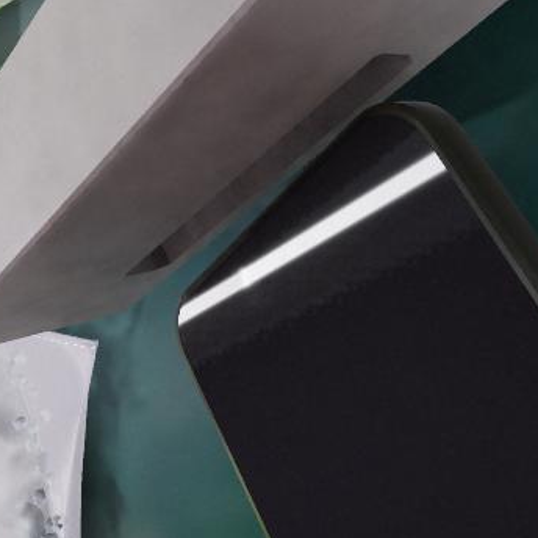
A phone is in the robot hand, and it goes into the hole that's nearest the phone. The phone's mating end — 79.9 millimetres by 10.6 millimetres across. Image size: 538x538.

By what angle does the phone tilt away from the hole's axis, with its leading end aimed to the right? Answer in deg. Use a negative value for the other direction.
-3.1
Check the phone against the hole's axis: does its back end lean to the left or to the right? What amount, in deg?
Right, 3.1 degrees
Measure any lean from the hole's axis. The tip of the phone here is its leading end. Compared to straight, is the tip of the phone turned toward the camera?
No
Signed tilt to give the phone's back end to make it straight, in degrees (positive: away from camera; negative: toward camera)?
+4.2°
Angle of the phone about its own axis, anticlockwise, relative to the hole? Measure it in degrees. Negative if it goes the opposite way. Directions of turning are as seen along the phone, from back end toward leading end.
1.2
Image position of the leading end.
[276, 210]
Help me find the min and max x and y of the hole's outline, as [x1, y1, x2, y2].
[122, 53, 421, 277]
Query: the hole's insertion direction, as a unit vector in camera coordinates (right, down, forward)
[-0.41, -0.86, 0.31]
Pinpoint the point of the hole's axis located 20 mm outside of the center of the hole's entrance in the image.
[295, 276]
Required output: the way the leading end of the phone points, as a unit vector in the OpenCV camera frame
[-0.45, -0.81, 0.37]
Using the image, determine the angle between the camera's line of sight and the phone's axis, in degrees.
71.4 degrees
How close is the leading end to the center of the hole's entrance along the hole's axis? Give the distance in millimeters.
7 mm
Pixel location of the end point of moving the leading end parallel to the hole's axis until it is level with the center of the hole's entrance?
[261, 180]
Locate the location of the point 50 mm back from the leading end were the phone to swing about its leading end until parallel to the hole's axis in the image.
[398, 464]
